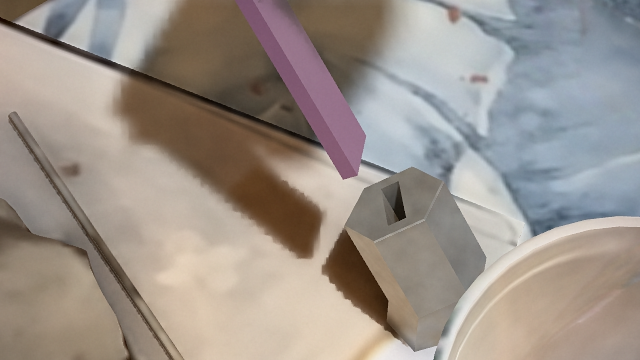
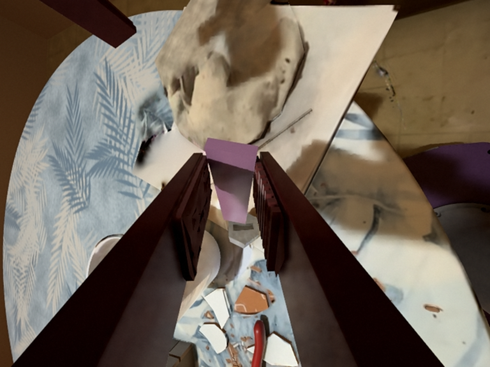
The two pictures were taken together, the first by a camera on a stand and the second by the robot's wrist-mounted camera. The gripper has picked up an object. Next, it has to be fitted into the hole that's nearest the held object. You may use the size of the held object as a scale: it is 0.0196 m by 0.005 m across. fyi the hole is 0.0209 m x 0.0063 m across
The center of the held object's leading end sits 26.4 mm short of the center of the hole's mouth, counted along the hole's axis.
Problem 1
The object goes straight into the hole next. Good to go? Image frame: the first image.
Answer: Not yet. Turn the object 15° anticlockwise, as seen from its rear end. Move the object 3.2 mm to the right and 7.3 mm further from the camera. Then guide it straight in.

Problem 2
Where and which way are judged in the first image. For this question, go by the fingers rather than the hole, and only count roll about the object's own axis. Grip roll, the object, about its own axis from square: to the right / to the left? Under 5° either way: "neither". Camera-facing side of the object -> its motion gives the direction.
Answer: left
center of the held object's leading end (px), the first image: [354, 157]
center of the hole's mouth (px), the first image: [393, 203]
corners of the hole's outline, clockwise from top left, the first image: [380, 189], [398, 180], [406, 217], [387, 226]
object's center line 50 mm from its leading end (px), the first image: [280, 33]
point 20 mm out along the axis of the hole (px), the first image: [366, 156]
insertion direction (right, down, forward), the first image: [0.44, 0.73, 0.53]
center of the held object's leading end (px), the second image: [235, 219]
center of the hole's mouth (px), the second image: [243, 226]
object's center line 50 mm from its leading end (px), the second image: [234, 198]
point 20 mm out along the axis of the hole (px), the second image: [243, 222]
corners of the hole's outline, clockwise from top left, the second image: [232, 224], [253, 223], [253, 229], [233, 230]
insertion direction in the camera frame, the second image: [-0.03, 0.44, 0.90]
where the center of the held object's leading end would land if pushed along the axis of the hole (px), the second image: [235, 225]
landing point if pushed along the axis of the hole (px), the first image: [390, 219]

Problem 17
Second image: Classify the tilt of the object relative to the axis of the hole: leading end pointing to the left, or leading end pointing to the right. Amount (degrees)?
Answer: 0°
